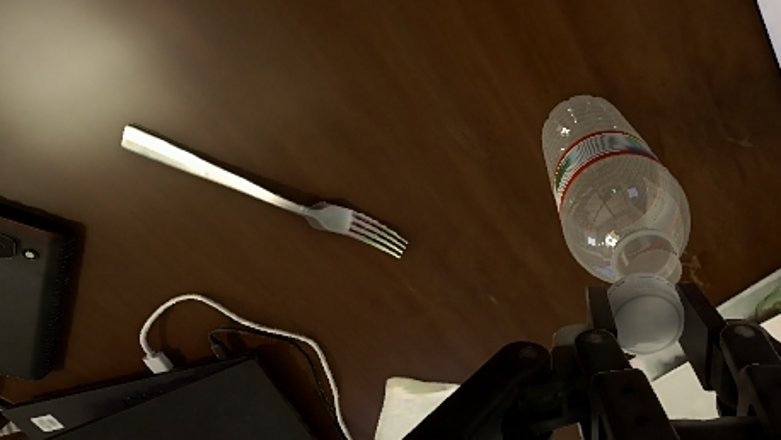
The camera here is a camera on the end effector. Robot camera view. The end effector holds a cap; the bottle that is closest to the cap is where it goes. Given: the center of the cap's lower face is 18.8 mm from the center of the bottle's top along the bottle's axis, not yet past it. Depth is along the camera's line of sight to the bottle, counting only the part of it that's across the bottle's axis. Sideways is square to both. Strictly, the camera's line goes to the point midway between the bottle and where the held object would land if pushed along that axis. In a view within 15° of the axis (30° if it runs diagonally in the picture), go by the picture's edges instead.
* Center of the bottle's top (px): (652, 275)
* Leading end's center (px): (640, 306)
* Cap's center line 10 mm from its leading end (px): (645, 322)
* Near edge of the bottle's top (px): (642, 252)
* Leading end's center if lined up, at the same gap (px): (667, 304)
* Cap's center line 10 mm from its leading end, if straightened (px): (647, 325)
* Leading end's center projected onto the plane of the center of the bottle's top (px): (628, 277)
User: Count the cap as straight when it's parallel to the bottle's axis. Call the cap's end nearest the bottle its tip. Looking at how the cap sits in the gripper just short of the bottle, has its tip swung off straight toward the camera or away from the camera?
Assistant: Its tip has swung 9° away from the camera.
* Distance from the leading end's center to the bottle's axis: 10.2 mm
